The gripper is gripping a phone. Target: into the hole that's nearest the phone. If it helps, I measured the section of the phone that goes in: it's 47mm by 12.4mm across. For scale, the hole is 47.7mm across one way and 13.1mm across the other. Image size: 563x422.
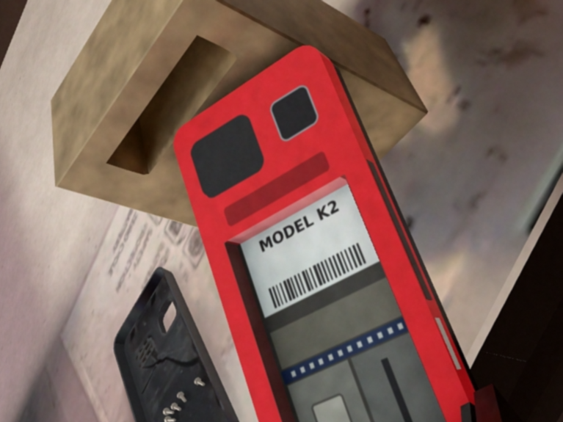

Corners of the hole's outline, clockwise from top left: [197, 34], [239, 55], [146, 176], [105, 163]
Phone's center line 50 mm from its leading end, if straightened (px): [300, 241]
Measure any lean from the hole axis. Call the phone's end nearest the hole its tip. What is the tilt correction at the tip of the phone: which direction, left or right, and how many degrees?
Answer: Right, 3°
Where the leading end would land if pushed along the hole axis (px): [245, 82]
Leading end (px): [250, 95]
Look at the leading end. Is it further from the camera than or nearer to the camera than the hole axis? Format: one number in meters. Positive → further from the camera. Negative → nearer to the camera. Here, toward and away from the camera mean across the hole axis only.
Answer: -0.0031
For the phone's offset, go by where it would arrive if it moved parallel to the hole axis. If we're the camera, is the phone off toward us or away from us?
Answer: toward us
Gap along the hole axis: 0.0059 m
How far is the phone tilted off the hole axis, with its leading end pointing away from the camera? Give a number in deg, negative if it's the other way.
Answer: -18
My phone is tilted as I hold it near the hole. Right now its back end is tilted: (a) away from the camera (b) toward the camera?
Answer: a
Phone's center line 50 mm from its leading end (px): [314, 268]
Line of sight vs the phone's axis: 59 degrees
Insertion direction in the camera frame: [-0.25, -0.74, 0.63]
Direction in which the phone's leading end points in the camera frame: [-0.32, -0.88, 0.36]
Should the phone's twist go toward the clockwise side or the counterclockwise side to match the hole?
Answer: counterclockwise
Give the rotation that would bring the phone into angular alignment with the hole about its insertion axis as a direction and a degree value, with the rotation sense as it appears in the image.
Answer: anticlockwise 14 deg
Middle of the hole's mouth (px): [169, 111]
